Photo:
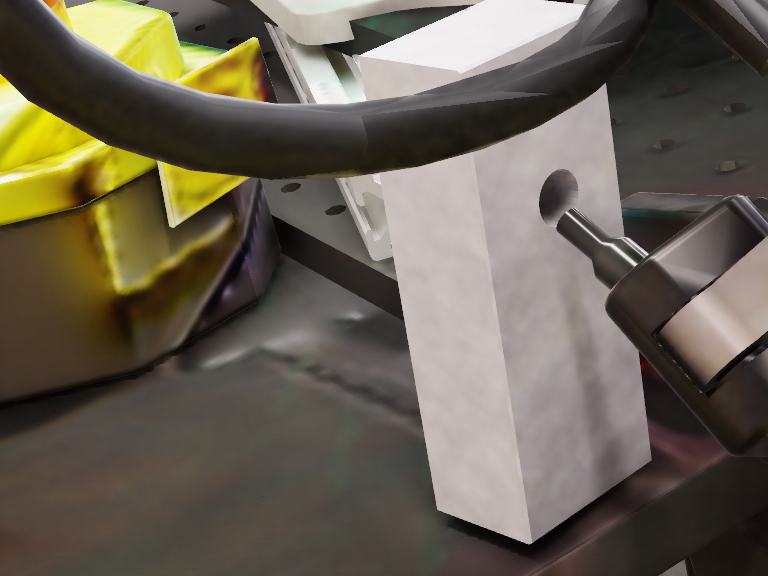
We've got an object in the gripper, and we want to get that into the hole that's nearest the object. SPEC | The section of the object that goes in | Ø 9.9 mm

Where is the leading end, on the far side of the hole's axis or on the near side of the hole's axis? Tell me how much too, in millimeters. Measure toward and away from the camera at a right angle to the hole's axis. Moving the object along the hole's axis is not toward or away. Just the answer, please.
Near side, 1.4 mm

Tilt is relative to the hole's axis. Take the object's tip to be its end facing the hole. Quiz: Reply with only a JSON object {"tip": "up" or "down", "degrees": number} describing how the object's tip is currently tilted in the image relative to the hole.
{"tip": "up", "degrees": 24}

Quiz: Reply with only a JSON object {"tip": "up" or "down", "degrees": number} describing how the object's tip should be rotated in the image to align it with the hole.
{"tip": "down", "degrees": 24}

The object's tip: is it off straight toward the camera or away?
Toward, by 8°.

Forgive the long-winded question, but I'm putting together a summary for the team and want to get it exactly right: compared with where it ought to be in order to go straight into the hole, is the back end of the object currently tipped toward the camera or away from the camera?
Away

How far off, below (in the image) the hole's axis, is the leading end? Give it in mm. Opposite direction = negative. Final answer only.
3.9

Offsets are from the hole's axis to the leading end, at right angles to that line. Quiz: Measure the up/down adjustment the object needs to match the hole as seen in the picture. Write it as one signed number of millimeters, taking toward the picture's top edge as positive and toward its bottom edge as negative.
+3.9 mm

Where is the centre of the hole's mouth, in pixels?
(558, 198)

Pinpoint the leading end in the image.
(567, 220)

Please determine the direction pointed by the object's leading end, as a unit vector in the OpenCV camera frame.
[-0.63, -0.58, 0.52]

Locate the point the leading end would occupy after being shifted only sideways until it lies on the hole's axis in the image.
(576, 201)

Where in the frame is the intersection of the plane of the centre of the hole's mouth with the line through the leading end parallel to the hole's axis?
(550, 216)
